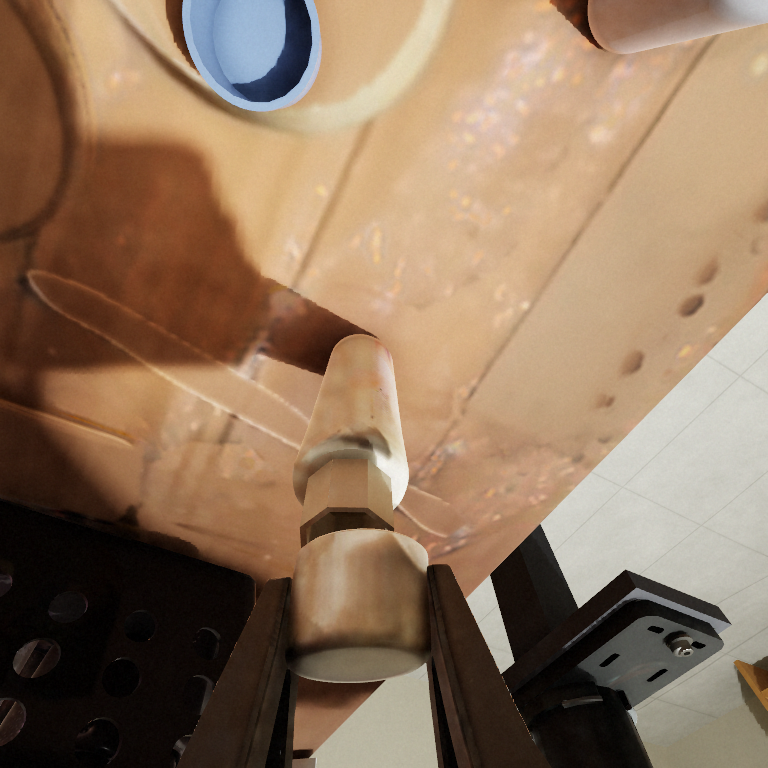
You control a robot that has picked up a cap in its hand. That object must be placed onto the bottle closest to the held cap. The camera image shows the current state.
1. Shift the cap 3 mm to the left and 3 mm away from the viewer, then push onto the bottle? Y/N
No. Tilt the cap's tail end 15.9° toward the viewer, pivoting on its leading end. Then make that move, and slide it straight on.
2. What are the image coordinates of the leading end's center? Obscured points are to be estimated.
(362, 556)
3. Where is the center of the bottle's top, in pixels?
(346, 541)
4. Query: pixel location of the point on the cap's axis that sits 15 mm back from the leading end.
(360, 635)
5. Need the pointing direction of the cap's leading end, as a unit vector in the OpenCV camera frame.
[-0.01, -0.71, 0.71]
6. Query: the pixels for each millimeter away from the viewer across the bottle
3.1
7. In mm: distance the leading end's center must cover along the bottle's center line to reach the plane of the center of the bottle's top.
6 mm
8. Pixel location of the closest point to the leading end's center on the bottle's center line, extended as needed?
(345, 564)
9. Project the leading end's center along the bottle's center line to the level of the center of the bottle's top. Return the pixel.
(362, 533)
